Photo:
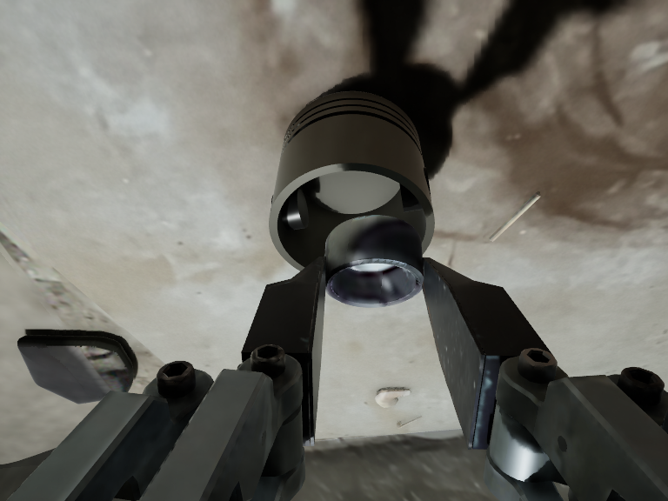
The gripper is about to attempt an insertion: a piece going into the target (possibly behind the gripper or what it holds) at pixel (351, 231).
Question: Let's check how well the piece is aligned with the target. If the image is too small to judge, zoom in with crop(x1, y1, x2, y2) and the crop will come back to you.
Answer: crop(190, 40, 600, 450)
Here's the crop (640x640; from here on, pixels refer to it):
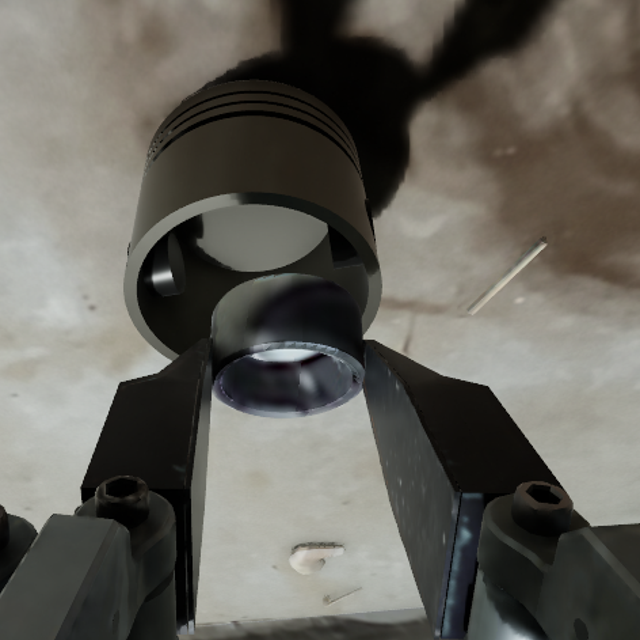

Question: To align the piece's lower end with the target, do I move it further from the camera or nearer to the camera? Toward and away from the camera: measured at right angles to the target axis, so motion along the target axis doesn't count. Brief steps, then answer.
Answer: Leading end at (285, 316), target at (251, 299)
Gap along the axis ≈ 21.3 mm
Pushed straight in, it lands at (282, 248)
Its miss has a component of 49.5 px nearer to the camera
Scale that way ≈ 3.26 px/mm
Offset = 49.5 / 3.26 = 15.2 mm
Final answer: Further

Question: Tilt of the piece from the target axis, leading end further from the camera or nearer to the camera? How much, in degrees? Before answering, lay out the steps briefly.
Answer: If it were straight, the piece would be seen about 45° from end-on
It's seen about 56° from end-on
Its back end leans 56 - 45 = 11° further from the camera, so its leading end points nearer to the camera
Final answer: 11° nearer

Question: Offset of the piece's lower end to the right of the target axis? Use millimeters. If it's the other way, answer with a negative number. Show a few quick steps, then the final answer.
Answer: Leading end at (285, 316), target at (251, 299)
Gap along the axis ≈ 21.3 mm
Pushed straight in, it lands at (282, 248)
Its miss has a component of 31.6 px to the right
Scale that way ≈ 4.35 px/mm
Offset = 31.6 / 4.35 = 7.3 mm
Final answer: 7.3
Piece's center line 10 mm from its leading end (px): (287, 359)
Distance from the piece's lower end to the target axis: 16.8 mm
